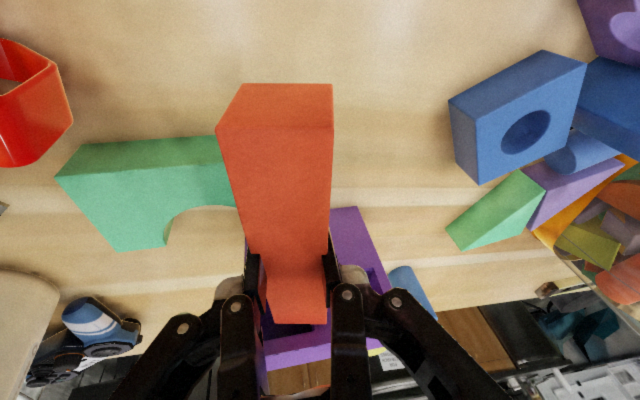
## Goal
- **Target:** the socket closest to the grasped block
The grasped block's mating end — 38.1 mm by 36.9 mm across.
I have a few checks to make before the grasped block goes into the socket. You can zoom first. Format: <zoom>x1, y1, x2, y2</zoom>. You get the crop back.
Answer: <zoom>160, 120, 440, 400</zoom>
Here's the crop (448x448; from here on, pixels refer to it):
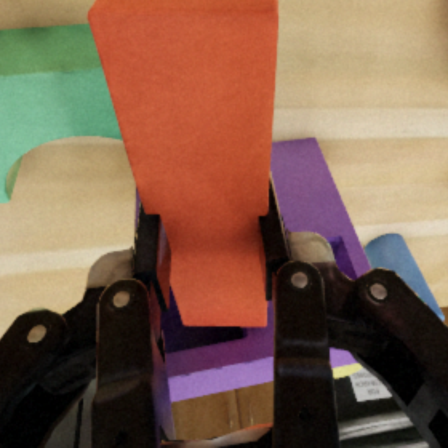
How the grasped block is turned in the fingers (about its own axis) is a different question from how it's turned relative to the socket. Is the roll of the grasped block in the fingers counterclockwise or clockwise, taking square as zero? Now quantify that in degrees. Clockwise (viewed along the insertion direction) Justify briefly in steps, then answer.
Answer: Across its leading end, its midline runs from [188, 284] to [267, 285]
Square in the fingers, that would run from [188, 289] to [267, 280]
So it's rolled about 8° clockwise
=> 8 degrees clockwise
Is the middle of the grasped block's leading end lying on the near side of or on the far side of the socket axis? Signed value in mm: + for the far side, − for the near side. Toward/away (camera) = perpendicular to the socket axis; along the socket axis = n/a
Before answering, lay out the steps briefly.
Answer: Leading end at [228, 284], socket at [197, 299]
Gap along the axis ≈ 1.0 mm
Pushed straight in, it lands at [228, 285]
Its miss has a component of 8.8 px to the far side
Scale that way ≈ 2.09 px/mm
Offset = 8.8 / 2.09 = 4.2 mm
=> 4.2
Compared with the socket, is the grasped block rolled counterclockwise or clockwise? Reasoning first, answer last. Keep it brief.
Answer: Across its leading end, its midline runs from [188, 284] to [267, 285]
Matched to the socket, that would run from [188, 292] to [266, 277]
So it's rolled about 12° clockwise
=> clockwise
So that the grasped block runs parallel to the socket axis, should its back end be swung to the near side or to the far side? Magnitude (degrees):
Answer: 1 degree to the far side
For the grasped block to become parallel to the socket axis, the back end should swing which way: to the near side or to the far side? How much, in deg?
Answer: 1 degree to the far side
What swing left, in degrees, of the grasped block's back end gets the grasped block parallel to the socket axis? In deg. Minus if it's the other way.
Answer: -2
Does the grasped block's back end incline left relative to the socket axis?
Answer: yes
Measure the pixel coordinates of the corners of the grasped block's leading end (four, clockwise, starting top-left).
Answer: [194, 247], [267, 248], [267, 328], [182, 326]
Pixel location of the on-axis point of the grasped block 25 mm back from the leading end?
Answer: [225, 258]
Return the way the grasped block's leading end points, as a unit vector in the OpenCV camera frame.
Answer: [0.00, 0.71, 0.70]
